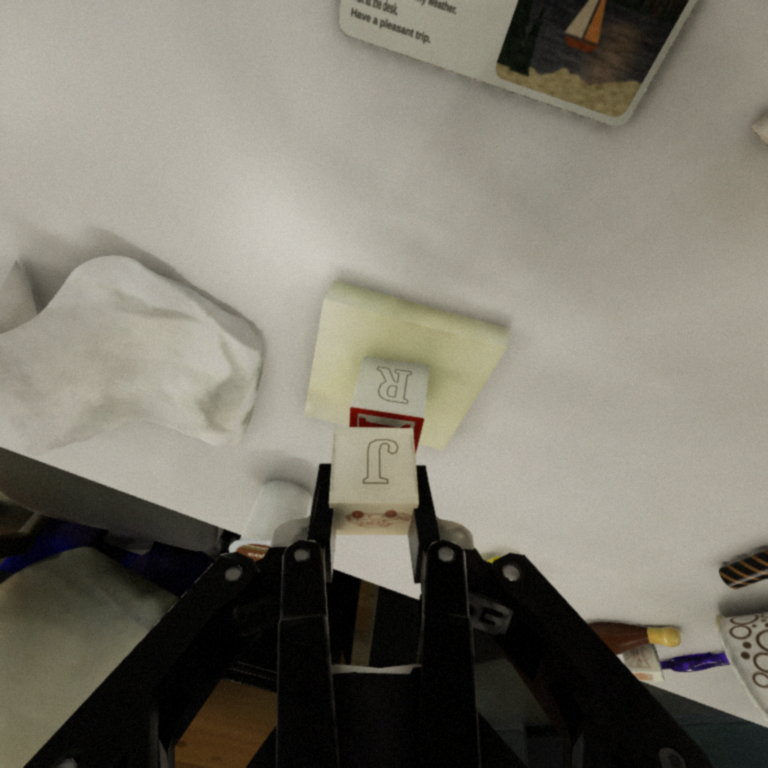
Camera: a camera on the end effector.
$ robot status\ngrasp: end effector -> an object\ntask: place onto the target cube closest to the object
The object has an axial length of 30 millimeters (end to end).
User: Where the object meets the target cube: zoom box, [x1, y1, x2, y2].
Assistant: [300, 370, 480, 550]
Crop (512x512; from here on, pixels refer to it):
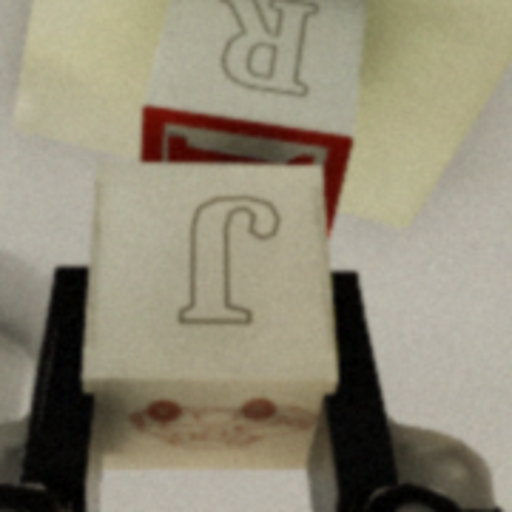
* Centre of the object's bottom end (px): (206, 218)
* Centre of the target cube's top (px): (238, 186)
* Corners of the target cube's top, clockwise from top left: (141, 102), (355, 136), (325, 260), (135, 230)
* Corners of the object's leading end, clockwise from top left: (96, 158), (322, 161), (302, 270), (104, 269)
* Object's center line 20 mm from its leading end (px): (207, 349)
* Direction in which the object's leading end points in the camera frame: [-0.02, -0.76, 0.64]
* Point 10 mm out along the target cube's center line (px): (229, 242)
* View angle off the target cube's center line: 52 degrees
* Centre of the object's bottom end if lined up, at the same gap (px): (232, 220)
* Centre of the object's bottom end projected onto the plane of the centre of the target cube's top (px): (213, 184)
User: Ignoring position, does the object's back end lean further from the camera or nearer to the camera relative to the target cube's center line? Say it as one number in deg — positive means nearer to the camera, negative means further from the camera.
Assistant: -4
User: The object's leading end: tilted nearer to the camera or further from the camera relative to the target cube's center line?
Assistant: Nearer
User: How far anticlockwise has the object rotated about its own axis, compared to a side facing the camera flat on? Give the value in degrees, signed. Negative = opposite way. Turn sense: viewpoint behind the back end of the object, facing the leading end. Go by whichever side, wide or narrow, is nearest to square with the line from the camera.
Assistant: -2
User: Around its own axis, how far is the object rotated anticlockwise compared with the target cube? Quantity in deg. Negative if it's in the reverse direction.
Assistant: 2
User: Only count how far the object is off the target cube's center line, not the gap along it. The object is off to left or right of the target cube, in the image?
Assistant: Left
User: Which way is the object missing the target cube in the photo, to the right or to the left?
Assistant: It's missing it to the left.
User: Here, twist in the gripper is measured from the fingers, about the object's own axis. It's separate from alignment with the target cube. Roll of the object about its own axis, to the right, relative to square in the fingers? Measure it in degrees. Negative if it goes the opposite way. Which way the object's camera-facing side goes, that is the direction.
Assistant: 0
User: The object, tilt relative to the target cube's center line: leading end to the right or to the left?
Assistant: Left
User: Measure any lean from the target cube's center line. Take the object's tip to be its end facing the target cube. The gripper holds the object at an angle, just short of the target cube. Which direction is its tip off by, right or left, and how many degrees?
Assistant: Left, 9 degrees
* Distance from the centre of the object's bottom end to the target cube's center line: 3.7 mm
